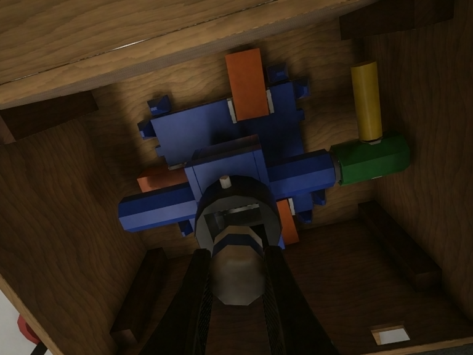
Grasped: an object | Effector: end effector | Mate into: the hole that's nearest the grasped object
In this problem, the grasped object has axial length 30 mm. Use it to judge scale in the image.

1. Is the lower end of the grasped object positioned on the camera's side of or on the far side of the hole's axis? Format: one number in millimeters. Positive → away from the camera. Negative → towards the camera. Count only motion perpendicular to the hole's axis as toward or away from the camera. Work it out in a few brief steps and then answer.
Leading end at (237, 244), hole at (238, 233)
Gap along the axis ≈ 9.0 mm
Pushed straight in, it lands at (237, 233)
Its miss has a component of 0.7 px away from the camera
Scale that way ≈ 1.62 px/mm
Offset = 0.7 / 1.62 = 0.4 mm
Answer: 0.4
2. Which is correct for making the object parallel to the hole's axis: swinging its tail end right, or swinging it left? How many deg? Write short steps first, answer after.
Leading end at (237, 244)
30 mm back along its center line: (237, 284)
If it were straight, that would be at (238, 293)
The difference has a component of 0.6 px left
At about 2.6 px/mm, that's 0.6 / 2.6 = 0.2 mm
Its tail end leans asin(0.2 / 30) = 0° that way
Answer: 0 degrees
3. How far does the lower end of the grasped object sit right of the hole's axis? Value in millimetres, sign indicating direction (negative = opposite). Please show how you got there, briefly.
Leading end at (237, 244), hole at (238, 233)
Gap along the axis ≈ 9.0 mm
Pushed straight in, it lands at (237, 233)
Its miss has a component of 0.2 px left
Scale that way ≈ 1.94 px/mm
Offset = 0.2 / 1.94 = 0.1 mm
Answer: -0.1
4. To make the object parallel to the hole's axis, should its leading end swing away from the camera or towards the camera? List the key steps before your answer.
Leading end at (237, 244)
30 mm back along its center line: (237, 284)
If it were straight, that would be at (238, 293)
The difference has a component of 8.3 px towards the camera
At about 1.96 px/mm, that's 8.3 / 1.96 = 4.2 mm
Its tail end leans asin(4.2 / 30) = 8° that way, so its leading end points away from the camera
Answer: towards
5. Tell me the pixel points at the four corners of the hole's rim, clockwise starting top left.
(203, 214), (258, 202), (270, 250), (219, 261)
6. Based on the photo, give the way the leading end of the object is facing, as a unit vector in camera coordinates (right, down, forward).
[0.01, -0.27, 0.96]
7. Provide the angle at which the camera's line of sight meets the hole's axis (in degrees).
35
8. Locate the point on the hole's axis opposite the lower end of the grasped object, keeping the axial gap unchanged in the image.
(238, 244)
